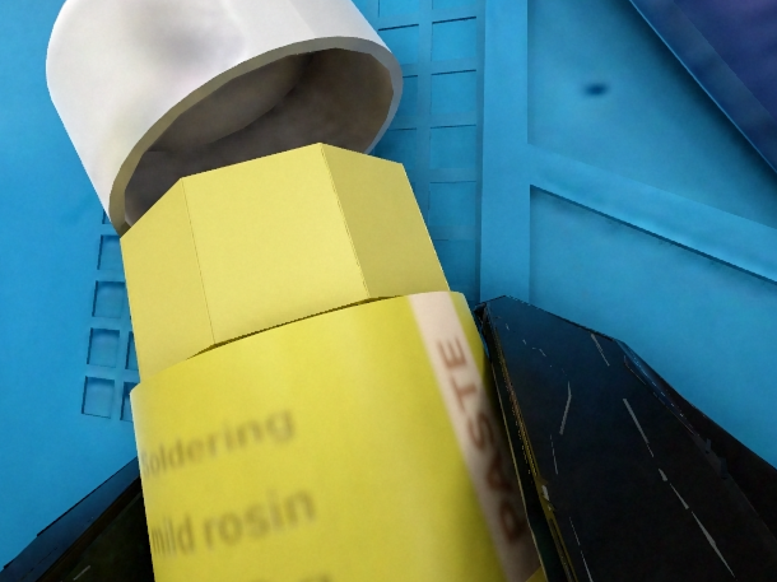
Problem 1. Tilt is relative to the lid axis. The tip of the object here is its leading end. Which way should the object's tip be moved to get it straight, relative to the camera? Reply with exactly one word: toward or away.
toward
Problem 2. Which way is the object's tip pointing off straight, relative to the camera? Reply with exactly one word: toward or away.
away
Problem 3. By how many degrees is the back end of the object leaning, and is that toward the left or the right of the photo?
15°, toward the left.
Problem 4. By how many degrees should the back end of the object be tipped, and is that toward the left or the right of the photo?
15°, toward the right.
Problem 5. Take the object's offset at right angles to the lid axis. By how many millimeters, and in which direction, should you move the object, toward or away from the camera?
2 mm toward the camera
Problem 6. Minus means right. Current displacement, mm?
3 mm
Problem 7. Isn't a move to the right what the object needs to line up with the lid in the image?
Yes
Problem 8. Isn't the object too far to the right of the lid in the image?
No
